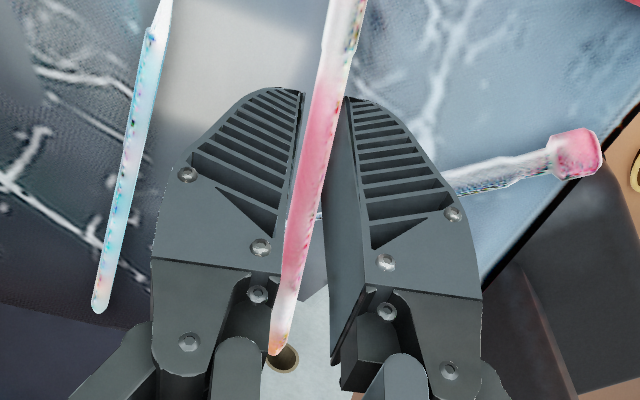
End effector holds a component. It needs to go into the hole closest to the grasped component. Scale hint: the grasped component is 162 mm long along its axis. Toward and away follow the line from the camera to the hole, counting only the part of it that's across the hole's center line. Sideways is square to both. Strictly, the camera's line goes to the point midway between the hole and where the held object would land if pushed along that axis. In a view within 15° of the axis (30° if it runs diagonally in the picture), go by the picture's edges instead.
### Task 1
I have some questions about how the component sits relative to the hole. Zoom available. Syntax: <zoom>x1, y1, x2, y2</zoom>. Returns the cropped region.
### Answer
<zoom>220, 280, 340, 400</zoom>
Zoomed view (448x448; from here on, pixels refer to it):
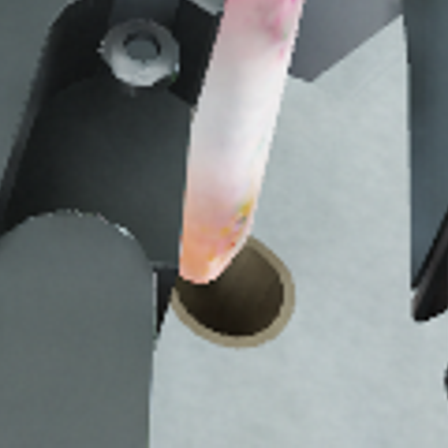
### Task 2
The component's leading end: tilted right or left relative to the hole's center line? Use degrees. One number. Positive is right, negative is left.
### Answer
13
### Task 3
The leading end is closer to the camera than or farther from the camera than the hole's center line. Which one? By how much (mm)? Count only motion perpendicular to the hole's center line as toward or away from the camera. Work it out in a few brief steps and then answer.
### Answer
Leading end at (197, 265), hole at (229, 285)
Gap along the axis ≈ 4.8 mm
Pushed straight in, it lands at (180, 296)
Its miss has a component of 34.1 px closer to the camera
Scale that way ≈ 9.5 px/mm
Offset = 34.1 / 9.5 = 3.6 mm
Final answer: 3.6 mm closer
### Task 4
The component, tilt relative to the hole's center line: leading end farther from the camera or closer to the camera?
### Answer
Closer
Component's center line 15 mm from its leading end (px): (226, 131)
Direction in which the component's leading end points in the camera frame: [-0.19, 0.85, 0.49]
